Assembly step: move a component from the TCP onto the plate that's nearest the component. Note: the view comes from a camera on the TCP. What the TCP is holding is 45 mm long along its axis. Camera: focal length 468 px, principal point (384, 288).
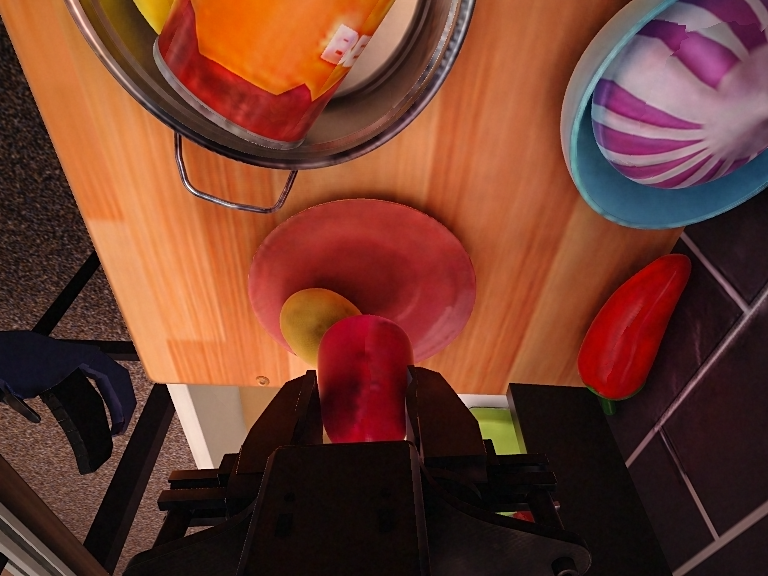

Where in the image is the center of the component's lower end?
(367, 351)
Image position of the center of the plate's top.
(362, 295)
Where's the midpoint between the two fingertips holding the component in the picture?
(364, 391)
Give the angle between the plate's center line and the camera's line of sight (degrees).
42°
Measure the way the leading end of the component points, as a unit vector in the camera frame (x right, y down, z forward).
[-0.03, -0.63, 0.77]
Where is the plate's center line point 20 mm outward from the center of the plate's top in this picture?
(361, 329)
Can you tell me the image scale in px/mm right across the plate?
2.3
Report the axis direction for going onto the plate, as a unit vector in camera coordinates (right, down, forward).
[-0.01, -0.65, 0.76]
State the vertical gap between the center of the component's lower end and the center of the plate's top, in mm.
28.1 mm
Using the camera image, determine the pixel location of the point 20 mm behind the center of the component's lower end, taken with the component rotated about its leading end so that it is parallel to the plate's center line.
(366, 393)
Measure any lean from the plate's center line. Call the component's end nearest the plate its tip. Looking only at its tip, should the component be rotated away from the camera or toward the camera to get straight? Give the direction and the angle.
Toward the camera, 2°
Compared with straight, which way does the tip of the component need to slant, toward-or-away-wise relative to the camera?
Toward the camera
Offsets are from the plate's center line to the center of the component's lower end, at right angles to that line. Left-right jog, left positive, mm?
2.7 mm
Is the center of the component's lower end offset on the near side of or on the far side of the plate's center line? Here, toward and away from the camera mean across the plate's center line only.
Far side
